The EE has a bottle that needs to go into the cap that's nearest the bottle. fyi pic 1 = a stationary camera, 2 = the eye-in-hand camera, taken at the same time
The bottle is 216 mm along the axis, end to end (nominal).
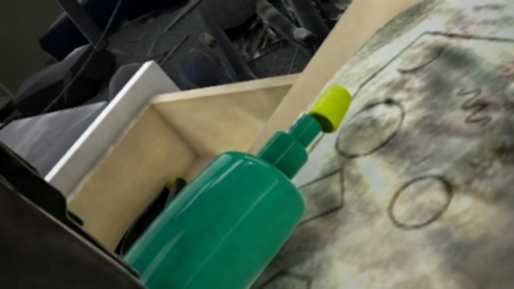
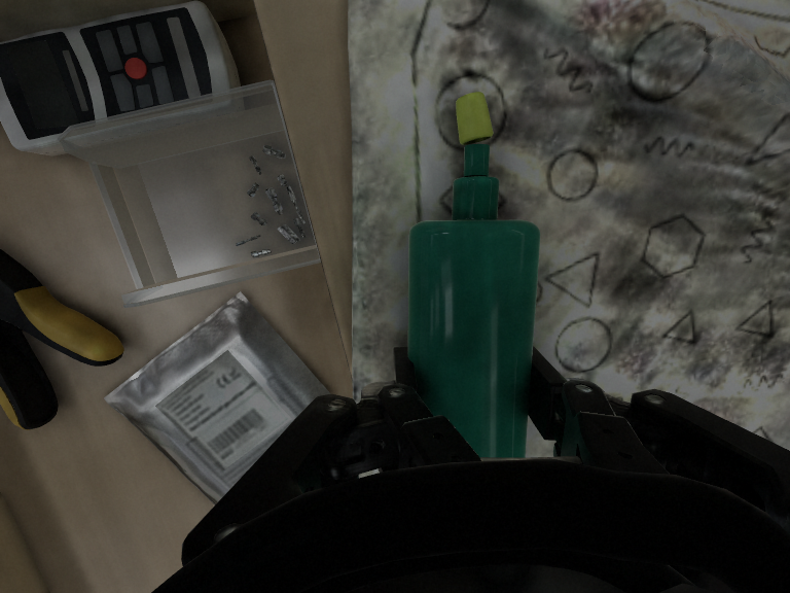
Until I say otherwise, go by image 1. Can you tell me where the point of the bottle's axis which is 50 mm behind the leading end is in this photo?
(218, 230)

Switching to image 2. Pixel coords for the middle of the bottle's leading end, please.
(477, 146)

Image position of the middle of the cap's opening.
(476, 140)

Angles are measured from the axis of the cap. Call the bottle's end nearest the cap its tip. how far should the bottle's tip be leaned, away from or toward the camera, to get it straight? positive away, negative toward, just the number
-4.2°

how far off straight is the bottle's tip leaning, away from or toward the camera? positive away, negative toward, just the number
+4.2°

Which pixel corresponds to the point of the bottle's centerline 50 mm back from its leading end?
(472, 287)

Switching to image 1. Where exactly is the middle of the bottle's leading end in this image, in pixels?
(312, 122)

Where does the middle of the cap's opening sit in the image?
(321, 123)

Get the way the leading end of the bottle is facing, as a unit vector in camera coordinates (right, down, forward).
[0.64, -0.72, 0.27]

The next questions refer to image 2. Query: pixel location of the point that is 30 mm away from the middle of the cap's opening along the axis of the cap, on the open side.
(490, 224)

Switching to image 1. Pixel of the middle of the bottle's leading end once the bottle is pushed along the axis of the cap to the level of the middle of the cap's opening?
(315, 118)

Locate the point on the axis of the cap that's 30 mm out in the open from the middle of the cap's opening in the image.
(279, 188)

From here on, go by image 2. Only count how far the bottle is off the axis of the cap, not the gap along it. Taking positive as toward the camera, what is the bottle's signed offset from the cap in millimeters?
+3 mm

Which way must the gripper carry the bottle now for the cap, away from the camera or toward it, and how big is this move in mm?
Away from the camera, 3 mm.

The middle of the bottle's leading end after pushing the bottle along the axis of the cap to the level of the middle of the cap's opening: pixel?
(475, 139)

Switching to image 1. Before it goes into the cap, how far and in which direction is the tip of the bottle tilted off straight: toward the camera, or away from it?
9.8° toward the camera
